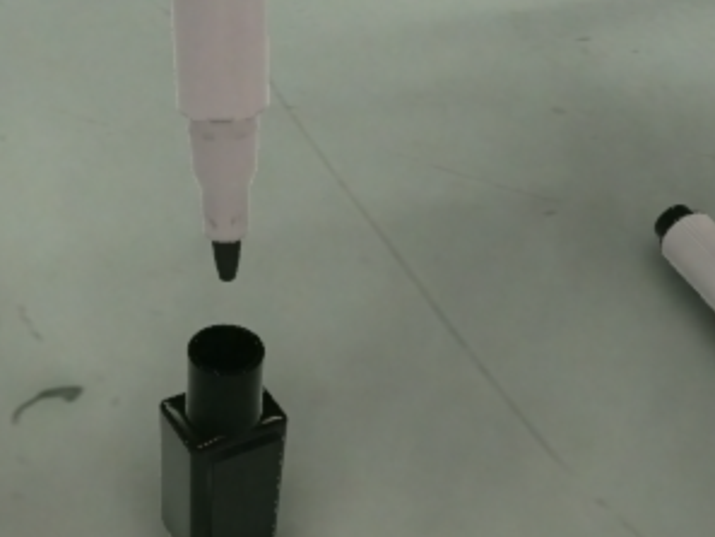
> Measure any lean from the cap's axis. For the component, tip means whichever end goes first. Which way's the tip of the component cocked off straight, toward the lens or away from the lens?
Toward
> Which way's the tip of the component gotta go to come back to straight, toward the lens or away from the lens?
Away
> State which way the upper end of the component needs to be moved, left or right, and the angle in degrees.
Right, 4 degrees
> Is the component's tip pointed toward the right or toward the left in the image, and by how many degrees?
Toward the right, 4°
